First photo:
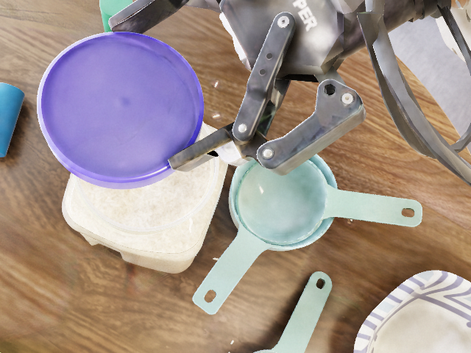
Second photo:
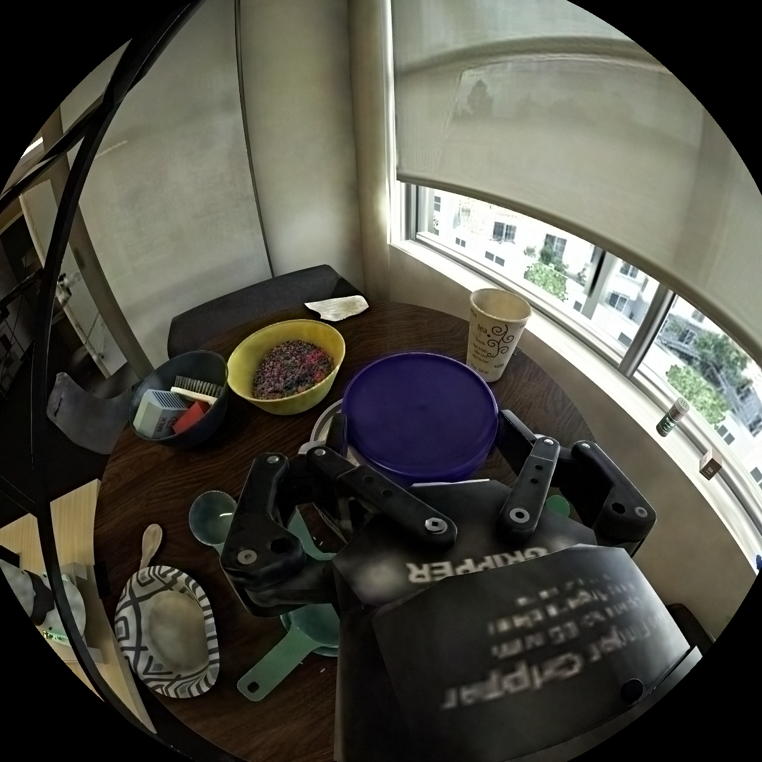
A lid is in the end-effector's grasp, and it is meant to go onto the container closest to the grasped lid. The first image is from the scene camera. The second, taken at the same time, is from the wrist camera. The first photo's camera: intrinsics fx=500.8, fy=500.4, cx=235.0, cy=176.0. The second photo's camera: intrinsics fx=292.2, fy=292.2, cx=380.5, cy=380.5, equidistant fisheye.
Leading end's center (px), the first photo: (123, 112)
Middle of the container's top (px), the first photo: (147, 160)
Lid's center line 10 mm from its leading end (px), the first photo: (122, 106)
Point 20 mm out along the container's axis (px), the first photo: (146, 150)
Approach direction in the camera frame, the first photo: [-0.13, 0.26, 0.96]
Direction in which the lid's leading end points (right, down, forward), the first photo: [-0.15, 0.27, 0.95]
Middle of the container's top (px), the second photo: (375, 439)
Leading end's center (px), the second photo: (420, 419)
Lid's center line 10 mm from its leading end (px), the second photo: (421, 409)
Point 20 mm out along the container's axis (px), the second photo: (374, 420)
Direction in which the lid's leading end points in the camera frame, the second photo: [0.02, 0.69, 0.72]
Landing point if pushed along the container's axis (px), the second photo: (418, 433)
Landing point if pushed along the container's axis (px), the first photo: (125, 122)

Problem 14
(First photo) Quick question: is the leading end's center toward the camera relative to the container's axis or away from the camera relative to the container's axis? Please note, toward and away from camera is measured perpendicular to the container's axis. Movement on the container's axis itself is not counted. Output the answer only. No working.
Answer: Away

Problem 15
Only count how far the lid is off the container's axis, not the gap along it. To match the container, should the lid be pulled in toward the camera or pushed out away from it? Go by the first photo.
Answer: Pulled in

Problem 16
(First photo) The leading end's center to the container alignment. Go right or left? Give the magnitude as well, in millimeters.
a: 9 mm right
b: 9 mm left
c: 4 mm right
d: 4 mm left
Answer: a

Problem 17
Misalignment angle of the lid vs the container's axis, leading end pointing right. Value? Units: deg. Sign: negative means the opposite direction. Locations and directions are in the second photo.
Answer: 0
